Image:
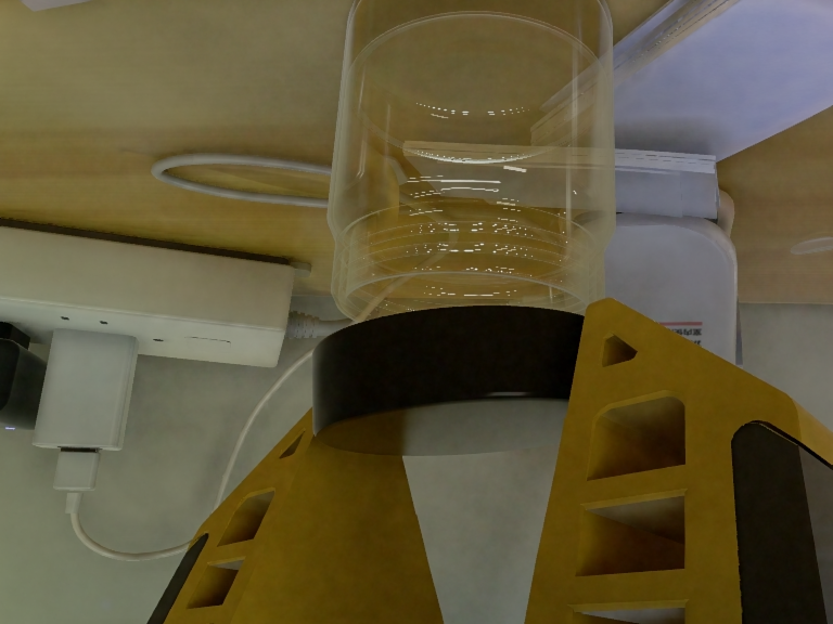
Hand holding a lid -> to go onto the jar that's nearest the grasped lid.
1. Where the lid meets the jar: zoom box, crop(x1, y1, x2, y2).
crop(140, 114, 650, 624)
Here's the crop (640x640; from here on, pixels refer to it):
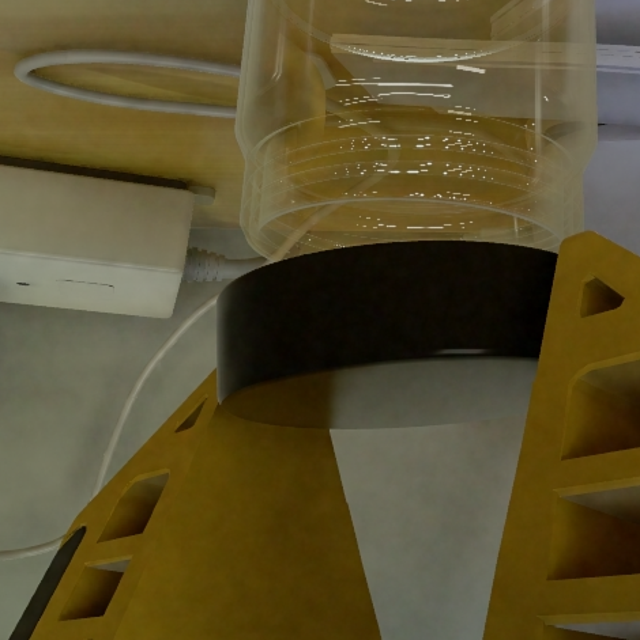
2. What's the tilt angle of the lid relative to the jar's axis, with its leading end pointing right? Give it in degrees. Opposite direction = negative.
-7.1
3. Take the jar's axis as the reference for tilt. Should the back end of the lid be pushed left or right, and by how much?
Left, 7.1°
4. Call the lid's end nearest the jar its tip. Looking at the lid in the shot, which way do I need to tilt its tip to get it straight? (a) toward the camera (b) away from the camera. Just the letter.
a
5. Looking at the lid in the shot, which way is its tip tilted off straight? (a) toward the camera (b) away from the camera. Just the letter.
b
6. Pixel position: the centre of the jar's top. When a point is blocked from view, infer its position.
(408, 250)
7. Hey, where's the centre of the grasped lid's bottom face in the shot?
(405, 297)
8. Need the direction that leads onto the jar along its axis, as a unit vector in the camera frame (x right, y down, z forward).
[0.06, -0.96, 0.27]
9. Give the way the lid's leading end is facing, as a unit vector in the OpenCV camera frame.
[-0.06, -0.94, 0.34]
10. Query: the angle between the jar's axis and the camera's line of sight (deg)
74.0
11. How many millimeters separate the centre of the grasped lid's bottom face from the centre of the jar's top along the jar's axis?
6.5 mm
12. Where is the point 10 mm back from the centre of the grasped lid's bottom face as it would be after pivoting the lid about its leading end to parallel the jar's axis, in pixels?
(402, 372)
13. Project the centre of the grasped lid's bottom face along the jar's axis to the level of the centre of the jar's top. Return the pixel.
(407, 249)
